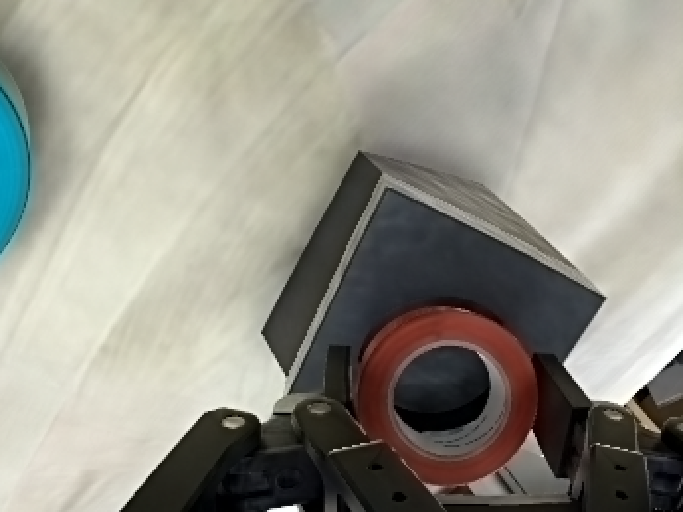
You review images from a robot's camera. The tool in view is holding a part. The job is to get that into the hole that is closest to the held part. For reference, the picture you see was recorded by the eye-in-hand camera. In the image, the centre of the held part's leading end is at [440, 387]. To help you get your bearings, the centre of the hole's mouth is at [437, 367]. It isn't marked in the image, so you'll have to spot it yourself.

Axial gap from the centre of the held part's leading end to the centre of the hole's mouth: 13.9 mm
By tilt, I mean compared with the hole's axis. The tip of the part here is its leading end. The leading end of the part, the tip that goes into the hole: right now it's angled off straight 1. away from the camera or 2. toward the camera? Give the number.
1
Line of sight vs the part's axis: 14 degrees
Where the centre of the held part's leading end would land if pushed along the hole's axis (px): [434, 365]
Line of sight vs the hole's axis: 31 degrees
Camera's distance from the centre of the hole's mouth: 19.0 cm
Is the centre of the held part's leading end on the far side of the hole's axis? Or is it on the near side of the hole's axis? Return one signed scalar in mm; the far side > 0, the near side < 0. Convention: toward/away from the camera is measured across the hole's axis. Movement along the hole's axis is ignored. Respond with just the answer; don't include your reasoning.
-1.1
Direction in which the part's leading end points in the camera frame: [-0.05, -0.17, 0.98]
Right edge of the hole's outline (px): [514, 348]
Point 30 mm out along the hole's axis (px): [450, 418]
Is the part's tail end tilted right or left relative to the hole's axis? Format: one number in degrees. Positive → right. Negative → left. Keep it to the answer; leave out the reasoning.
5
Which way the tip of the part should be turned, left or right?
It should be turned to the right.
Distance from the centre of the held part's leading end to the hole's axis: 1.4 mm
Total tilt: 20 degrees
